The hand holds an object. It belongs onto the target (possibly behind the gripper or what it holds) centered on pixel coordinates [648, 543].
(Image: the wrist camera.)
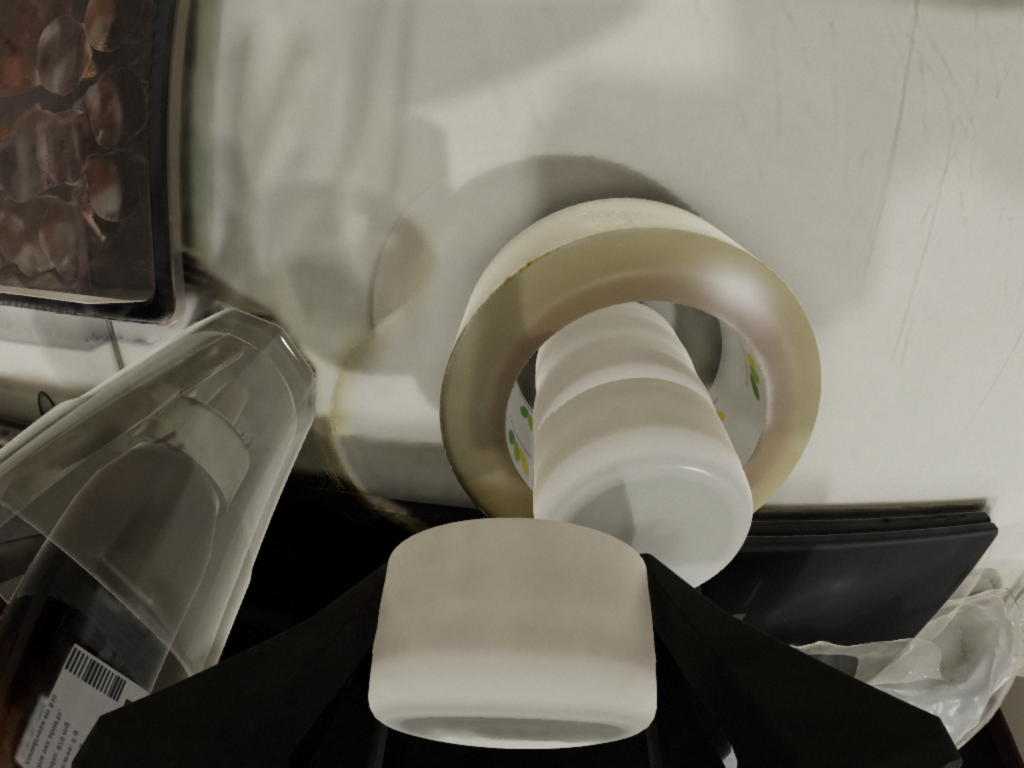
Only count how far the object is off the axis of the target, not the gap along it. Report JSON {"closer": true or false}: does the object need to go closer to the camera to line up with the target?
{"closer": false}
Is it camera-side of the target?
Yes.
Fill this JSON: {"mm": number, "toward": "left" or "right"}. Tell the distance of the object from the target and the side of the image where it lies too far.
{"mm": 29.3, "toward": "left"}
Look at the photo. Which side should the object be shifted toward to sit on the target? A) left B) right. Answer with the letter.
B
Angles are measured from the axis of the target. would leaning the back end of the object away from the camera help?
no
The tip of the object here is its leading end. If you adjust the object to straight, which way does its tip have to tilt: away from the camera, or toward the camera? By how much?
Away from the camera, 13 degrees
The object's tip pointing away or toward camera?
toward
